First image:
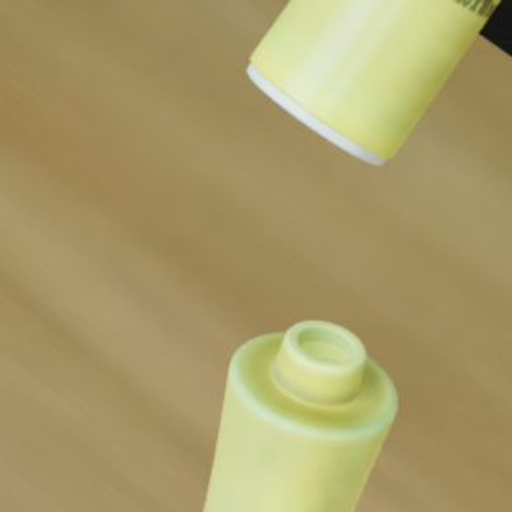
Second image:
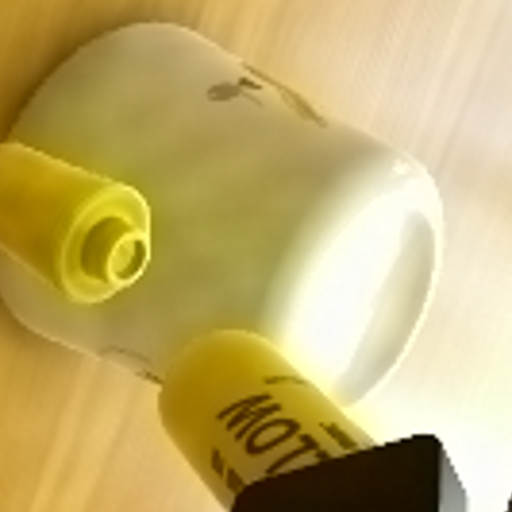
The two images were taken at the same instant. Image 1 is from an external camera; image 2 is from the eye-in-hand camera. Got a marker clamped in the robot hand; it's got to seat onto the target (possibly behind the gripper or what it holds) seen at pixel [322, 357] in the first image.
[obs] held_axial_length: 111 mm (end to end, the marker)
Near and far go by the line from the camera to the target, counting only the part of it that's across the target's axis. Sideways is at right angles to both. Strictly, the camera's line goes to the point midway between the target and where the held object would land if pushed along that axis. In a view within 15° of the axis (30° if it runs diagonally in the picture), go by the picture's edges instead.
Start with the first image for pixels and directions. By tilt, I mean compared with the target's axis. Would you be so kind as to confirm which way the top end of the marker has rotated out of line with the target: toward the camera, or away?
Away

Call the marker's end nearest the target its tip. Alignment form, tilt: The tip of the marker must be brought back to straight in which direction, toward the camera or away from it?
The tip must be brought back 24° away from the camera.

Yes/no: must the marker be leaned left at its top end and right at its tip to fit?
yes

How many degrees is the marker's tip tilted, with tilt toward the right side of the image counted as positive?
-19°

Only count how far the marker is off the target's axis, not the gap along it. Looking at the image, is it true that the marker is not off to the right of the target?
Yes

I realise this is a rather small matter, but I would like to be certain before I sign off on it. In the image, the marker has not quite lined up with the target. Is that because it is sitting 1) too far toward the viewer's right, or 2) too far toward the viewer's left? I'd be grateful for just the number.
2

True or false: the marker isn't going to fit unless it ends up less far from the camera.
True
